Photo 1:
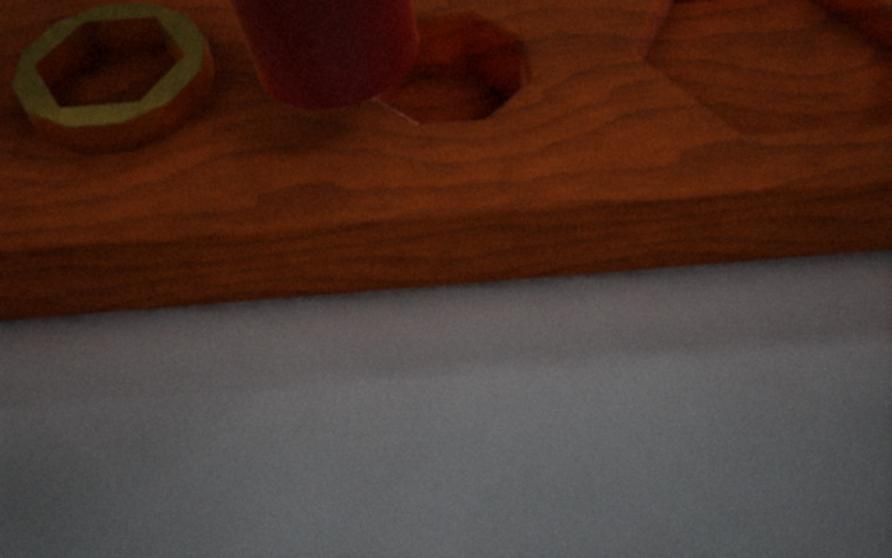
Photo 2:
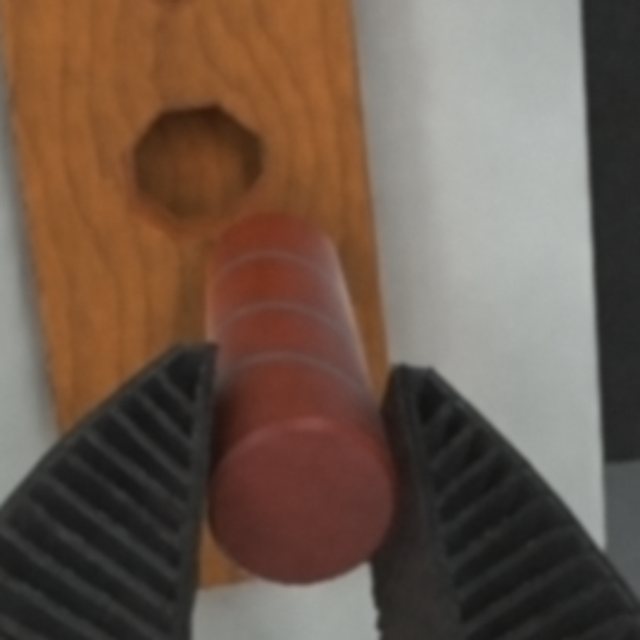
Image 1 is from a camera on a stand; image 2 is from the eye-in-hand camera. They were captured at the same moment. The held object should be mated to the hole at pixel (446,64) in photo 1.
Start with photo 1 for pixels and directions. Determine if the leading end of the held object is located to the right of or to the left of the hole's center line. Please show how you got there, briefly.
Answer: Leading end at [339, 58], hole at [446, 64]
Gap along the axis ≈ 12.6 mm
Pushed straight in, it lands at [350, 121]
Its miss has a component of 101.8 px to the left
Scale that way ≈ 6.15 px/mm
Offset = 101.8 / 6.15 = 16.6 mm
=> left

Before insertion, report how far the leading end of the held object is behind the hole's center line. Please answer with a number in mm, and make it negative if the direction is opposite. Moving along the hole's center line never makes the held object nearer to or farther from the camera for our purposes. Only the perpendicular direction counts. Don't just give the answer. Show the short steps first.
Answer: Photo 1: leading end at [339, 58], hole at [446, 64]
Photo 2: leading end at [272, 270], hole at [197, 174]
Let g be the gap along the axis, d the offset away from photo 1's camera, and s the offset to the right in photo 1
s ≈ -16.5 mm
In photo 1 it looks 1.6 mm out along the axis: 0.77 g + 0.64 d + 0.05 s = 1.6
In photo 2 it looks 14.5 mm across the axis (right is positive): -0.98 d - 0.2 s = 14.5
Solving: g = 12.6 mm, d = -11.4 mm
=> -11.4

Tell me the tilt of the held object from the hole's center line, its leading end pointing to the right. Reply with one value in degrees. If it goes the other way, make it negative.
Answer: +6
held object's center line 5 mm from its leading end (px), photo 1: [331, 30]
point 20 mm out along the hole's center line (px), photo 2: [195, 206]
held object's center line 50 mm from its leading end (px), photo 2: [294, 439]
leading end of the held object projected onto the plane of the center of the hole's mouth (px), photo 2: [268, 246]

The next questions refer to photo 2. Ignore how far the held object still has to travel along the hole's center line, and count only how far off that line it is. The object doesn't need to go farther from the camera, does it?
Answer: No, it doesn't.
